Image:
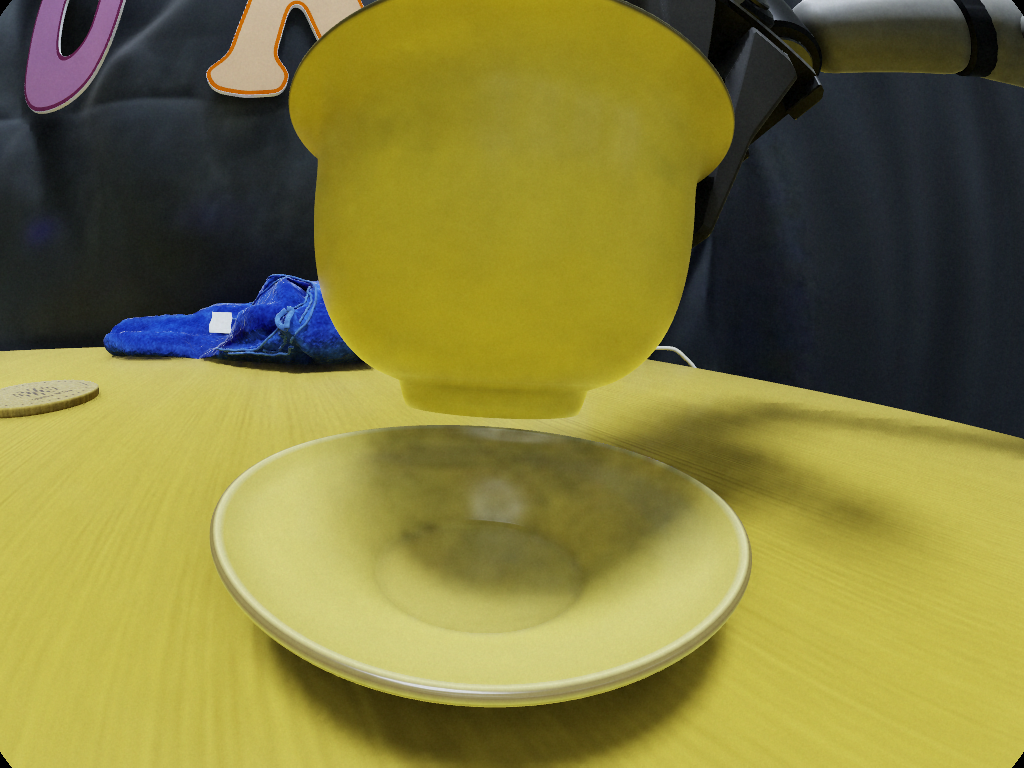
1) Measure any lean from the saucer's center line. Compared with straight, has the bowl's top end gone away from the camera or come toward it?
Away

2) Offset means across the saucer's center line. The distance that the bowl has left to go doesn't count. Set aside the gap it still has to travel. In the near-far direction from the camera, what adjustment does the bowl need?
Move it nearer the camera.

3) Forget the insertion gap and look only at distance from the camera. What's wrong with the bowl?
Too far from the camera.

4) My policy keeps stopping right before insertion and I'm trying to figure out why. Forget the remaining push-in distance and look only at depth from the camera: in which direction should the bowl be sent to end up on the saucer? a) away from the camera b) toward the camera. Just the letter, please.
b
